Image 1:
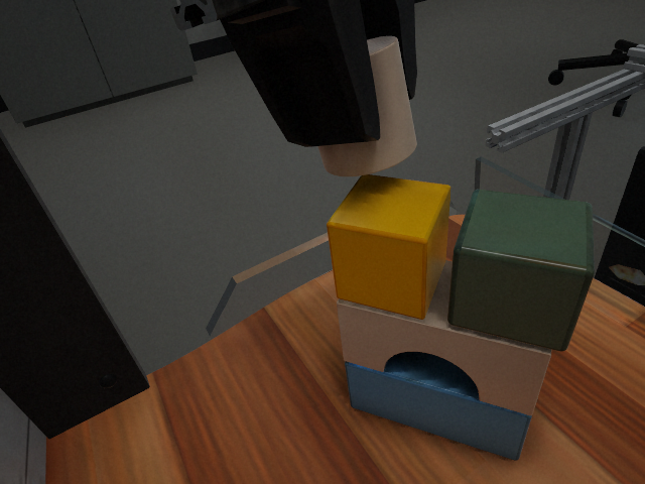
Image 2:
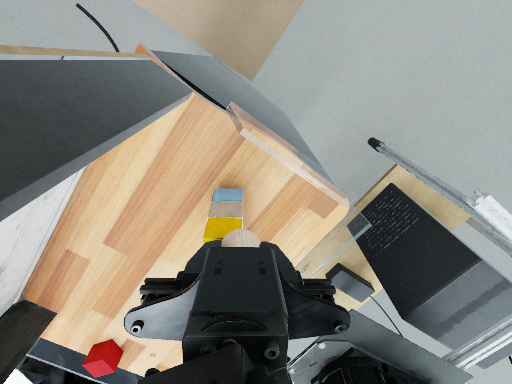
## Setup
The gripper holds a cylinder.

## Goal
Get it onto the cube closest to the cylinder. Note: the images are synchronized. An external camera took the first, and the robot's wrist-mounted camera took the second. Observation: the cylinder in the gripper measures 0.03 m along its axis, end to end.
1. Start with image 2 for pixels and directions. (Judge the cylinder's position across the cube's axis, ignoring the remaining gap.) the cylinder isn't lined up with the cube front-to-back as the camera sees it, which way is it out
forward, toward the camera
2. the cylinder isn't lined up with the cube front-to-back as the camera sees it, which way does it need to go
back, away from the camera
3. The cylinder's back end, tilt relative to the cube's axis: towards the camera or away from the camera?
Towards
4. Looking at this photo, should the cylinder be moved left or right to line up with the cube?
It should be moved left.
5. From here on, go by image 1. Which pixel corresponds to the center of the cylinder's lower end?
x=369, y=154
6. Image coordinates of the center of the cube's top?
x=390, y=202
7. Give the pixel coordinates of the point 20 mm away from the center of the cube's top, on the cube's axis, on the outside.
x=388, y=135
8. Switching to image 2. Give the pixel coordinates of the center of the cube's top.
x=222, y=253
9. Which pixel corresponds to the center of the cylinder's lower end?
x=240, y=247
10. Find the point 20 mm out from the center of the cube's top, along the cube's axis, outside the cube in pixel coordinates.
x=219, y=271
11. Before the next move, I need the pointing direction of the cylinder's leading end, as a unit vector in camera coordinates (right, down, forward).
[-0.05, -0.25, 0.97]
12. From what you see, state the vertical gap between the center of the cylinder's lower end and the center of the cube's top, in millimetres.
6 mm
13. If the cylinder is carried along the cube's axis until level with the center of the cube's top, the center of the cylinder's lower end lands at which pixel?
x=241, y=241
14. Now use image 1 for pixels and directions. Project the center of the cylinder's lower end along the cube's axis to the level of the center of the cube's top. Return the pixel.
x=370, y=173
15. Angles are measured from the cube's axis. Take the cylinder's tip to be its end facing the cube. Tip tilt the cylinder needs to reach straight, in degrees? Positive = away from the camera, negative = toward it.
+5°
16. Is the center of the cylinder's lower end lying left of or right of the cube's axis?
Left
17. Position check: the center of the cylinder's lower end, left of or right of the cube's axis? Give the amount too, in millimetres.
Left, 5 mm
